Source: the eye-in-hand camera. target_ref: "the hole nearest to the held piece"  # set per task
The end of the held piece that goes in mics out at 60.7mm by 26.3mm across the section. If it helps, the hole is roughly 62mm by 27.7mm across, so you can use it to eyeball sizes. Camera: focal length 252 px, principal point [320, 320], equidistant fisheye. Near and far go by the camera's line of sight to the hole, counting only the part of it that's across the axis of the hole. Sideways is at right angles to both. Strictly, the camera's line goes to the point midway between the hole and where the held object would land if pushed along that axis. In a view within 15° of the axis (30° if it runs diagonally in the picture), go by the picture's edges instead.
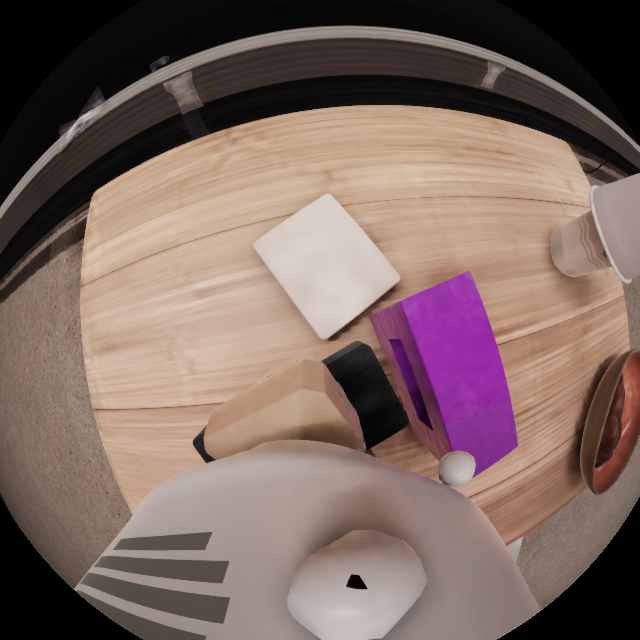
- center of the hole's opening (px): [411, 384]
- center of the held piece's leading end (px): [385, 380]
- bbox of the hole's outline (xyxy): [388, 338, 433, 431]
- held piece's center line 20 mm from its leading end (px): [358, 396]
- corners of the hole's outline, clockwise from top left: [388, 338], [400, 339], [433, 431], [418, 418]
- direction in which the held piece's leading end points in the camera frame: [0.86, -0.50, 0.03]
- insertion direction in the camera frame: [0.92, -0.38, 0.01]
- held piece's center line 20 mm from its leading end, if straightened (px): [356, 392]
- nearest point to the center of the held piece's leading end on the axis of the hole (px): [392, 393]
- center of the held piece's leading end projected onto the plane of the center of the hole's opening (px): [404, 371]
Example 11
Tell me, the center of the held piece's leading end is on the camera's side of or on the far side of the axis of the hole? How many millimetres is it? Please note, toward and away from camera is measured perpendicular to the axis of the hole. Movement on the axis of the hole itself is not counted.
Hard to tell from this view: probably between 5.0 mm to the camera's side and 7.0 mm to the far side. A closer look or another angle would help.
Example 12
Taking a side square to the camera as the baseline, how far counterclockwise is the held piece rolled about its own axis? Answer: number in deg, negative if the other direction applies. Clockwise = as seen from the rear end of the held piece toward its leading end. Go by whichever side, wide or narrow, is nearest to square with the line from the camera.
-22
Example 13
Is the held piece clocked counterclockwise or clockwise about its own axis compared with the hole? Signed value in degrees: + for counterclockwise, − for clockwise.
-6
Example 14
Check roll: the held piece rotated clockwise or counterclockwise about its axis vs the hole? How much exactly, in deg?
clockwise, 6 deg
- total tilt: 8 deg
